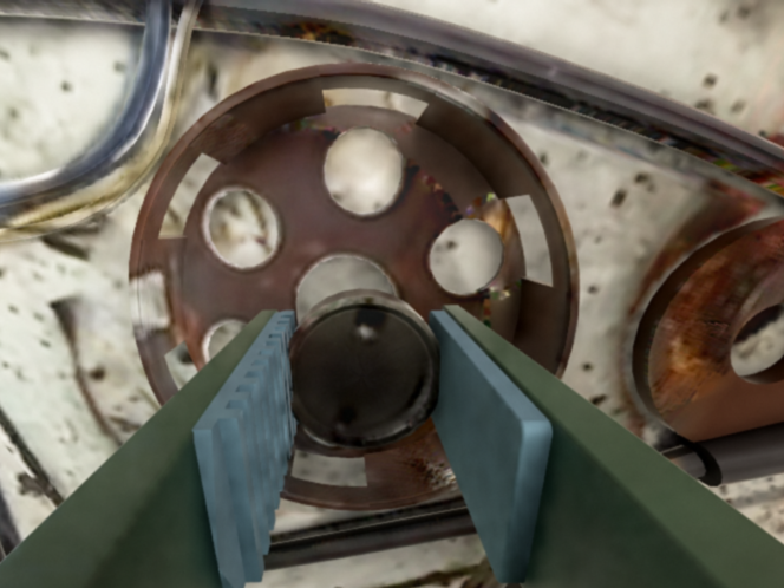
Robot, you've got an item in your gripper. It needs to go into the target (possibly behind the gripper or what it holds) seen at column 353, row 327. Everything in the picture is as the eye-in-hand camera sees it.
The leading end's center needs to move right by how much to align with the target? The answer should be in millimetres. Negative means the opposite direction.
-1.0

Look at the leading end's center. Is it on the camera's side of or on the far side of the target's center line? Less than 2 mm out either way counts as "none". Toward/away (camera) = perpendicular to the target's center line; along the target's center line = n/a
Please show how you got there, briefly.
Leading end at [360, 359], target at [353, 327]
Gap along the axis ≈ 0.8 mm
Pushed straight in, it lands at [360, 358]
Its miss has a component of 31.4 px away from the camera
Scale that way ≈ 4.22 px/mm
Offset = 31.4 / 4.22 = 7.4 mm
Answer: Far side

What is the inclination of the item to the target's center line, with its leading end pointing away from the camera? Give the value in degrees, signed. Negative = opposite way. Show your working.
If it were straight, the item would be seen about 21° from end-on
It's seen about 20° from end-on
Its tail end leans 21 - 20 = 1° towards the camera, so its leading end points away from the camera
Answer: 1

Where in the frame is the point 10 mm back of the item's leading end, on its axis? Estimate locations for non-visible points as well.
[361, 377]

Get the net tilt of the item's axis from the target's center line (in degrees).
0
